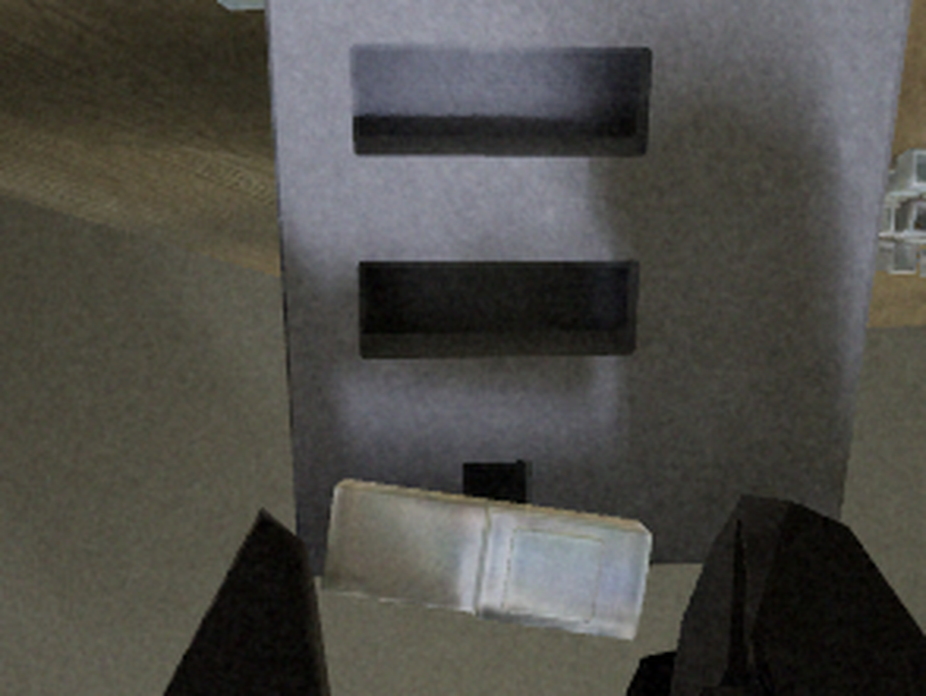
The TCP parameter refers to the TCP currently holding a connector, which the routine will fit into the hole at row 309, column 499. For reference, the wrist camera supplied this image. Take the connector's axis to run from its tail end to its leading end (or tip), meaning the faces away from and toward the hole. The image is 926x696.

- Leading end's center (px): (484, 551)
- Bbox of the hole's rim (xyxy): [357, 259, 640, 359]
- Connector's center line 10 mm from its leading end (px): (486, 566)
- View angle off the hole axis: 23 degrees
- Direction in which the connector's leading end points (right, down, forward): [-0.08, -0.10, 0.99]
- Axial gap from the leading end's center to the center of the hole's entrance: 0.0253 m
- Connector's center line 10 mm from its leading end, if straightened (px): (494, 615)
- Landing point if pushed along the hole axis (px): (465, 419)
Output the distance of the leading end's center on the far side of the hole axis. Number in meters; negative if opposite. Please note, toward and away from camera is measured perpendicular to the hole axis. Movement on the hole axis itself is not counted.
0.0108
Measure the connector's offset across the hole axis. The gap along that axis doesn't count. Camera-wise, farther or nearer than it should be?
Farther
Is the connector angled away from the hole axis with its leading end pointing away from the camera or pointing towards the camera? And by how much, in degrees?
Away, 25 degrees
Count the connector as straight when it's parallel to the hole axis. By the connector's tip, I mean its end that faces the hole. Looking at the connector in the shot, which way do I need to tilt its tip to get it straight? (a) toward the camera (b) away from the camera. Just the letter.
a
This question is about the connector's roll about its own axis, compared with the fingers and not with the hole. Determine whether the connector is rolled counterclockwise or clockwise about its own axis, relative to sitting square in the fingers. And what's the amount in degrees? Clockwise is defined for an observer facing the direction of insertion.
Clockwise, 8 degrees
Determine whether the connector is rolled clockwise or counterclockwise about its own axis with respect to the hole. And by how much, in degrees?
Clockwise, 9 degrees
